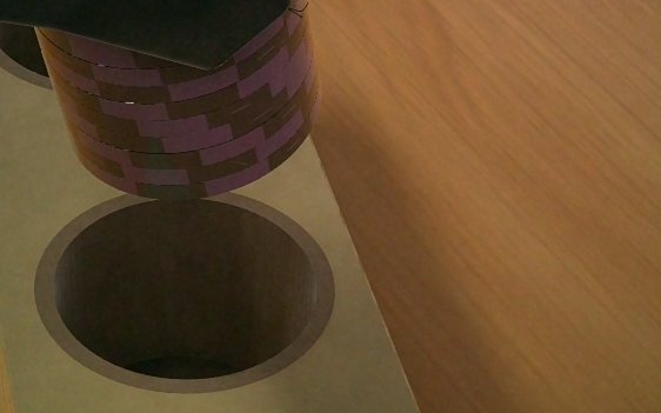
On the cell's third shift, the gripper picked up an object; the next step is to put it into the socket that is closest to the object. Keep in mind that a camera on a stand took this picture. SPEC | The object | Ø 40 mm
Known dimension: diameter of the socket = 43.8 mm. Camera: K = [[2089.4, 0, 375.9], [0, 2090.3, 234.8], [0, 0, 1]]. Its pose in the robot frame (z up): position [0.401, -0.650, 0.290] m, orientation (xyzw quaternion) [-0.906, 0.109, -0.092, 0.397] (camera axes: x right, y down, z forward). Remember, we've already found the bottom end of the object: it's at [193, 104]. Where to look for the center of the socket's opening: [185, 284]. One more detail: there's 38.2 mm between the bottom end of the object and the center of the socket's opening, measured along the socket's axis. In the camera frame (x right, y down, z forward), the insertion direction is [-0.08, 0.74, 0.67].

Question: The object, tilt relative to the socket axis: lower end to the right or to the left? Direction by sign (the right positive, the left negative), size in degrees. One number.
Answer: 11
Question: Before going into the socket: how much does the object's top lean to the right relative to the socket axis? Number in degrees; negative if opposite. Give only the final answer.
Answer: -11
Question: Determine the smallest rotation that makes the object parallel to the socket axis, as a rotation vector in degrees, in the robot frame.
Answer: [-4, 12, 0]
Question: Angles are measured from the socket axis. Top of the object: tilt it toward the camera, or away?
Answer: Away
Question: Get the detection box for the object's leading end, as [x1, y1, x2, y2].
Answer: [67, 15, 321, 200]
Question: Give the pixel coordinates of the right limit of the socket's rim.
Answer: [316, 288]
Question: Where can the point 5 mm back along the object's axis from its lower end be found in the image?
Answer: [188, 81]
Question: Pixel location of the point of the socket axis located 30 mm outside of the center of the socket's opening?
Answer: [189, 146]
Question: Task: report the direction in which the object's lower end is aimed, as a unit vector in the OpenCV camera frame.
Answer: [0.10, 0.65, 0.75]
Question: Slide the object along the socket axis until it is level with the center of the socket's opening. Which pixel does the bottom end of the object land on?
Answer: [188, 283]
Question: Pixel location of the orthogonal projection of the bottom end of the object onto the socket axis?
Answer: [190, 105]
